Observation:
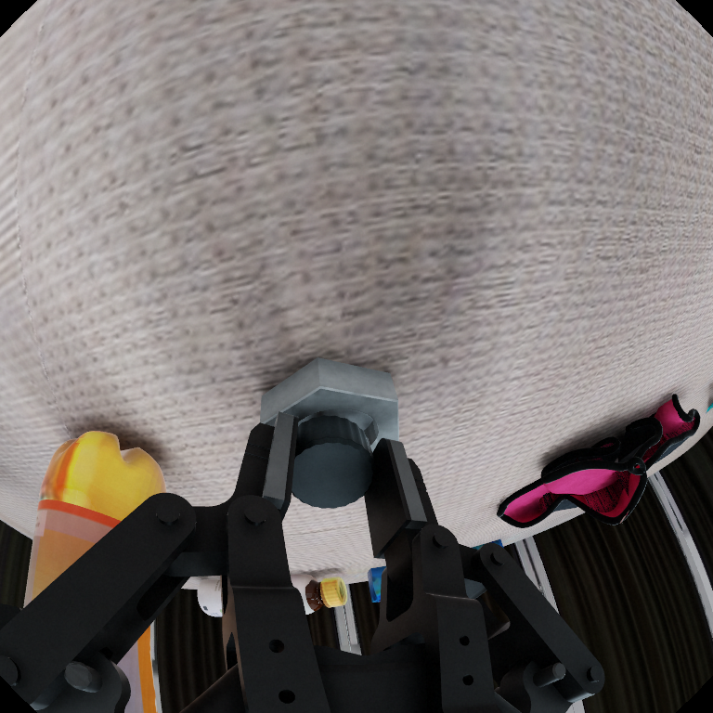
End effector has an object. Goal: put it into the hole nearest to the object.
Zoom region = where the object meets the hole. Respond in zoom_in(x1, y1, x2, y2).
zoom_in(210, 320, 420, 530)
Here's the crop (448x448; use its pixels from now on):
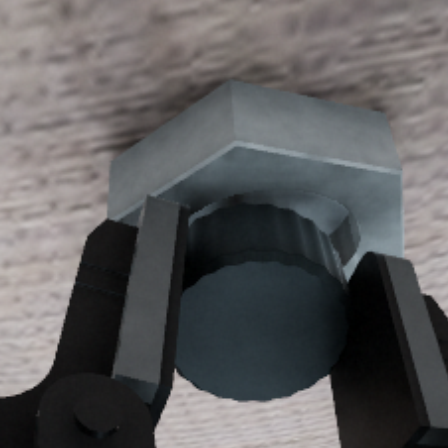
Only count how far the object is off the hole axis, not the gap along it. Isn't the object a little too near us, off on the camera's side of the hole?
Yes
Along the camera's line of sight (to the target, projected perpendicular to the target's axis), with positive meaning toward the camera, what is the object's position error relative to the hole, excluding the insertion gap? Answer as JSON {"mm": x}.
{"mm": 2}
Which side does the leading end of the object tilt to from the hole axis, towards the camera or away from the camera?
Away
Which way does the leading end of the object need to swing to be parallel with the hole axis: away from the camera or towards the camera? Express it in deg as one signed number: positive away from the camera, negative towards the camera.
-24
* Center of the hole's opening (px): (266, 248)
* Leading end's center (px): (251, 282)
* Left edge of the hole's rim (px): (171, 258)
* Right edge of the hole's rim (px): (361, 237)
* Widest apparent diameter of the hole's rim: 191 px
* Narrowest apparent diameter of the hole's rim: 106 px
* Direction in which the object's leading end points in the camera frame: [-0.14, -0.30, 0.94]
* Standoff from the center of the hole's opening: 8 mm
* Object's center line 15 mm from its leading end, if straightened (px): (260, 360)
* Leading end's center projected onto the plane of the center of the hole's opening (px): (247, 244)
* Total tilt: 24°
